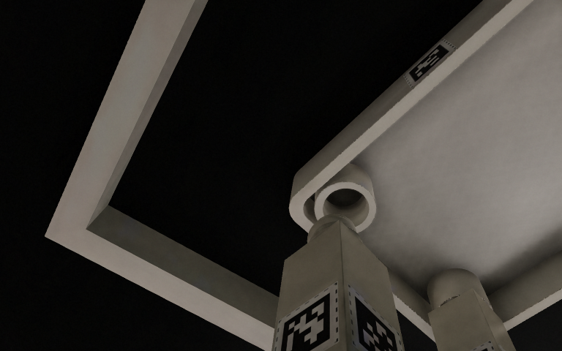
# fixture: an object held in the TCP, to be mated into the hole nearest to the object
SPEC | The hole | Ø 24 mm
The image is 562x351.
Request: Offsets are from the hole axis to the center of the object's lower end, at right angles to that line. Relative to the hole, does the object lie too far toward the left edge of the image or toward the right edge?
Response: It lies too far toward the left edge.
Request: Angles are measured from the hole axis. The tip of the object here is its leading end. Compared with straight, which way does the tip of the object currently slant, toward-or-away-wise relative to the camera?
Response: Away from the camera
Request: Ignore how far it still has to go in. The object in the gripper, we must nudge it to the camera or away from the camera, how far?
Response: Away from the camera, 6.4 mm.
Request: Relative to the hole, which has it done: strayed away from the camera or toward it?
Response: toward
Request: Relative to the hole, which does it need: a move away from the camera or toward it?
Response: away
